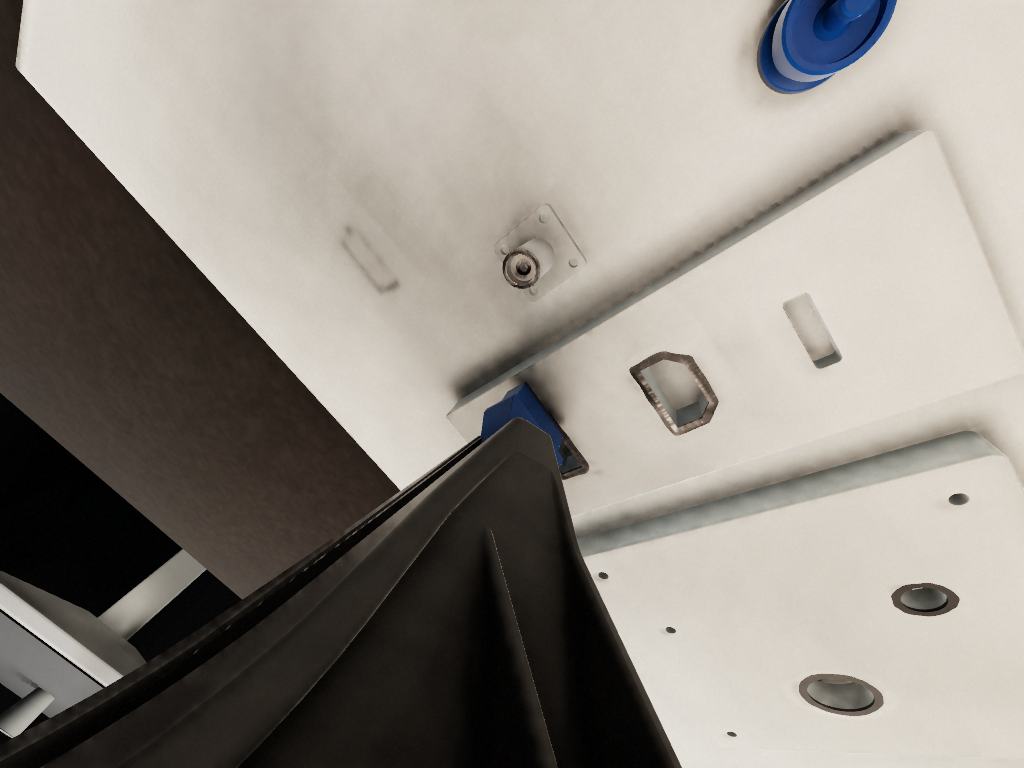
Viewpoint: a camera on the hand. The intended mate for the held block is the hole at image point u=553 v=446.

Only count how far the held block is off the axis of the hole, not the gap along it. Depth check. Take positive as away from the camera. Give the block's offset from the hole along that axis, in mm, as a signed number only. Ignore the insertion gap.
-10.3
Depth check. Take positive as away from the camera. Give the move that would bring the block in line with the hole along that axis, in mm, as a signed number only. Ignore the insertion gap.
+10.3
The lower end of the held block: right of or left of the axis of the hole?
left
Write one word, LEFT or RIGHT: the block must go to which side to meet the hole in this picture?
RIGHT
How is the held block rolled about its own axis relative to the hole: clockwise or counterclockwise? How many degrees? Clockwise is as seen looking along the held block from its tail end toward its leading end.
clockwise, 1 degree
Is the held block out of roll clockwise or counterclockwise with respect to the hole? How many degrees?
clockwise, 1 degree
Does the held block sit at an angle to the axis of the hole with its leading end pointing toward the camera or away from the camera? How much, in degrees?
0 degrees
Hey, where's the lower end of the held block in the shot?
(536, 412)
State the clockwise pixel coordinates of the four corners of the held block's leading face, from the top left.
(507, 391), (526, 381), (564, 434), (545, 442)
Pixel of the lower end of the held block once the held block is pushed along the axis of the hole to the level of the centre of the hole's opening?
(538, 408)
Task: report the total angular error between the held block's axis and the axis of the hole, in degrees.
1 degree
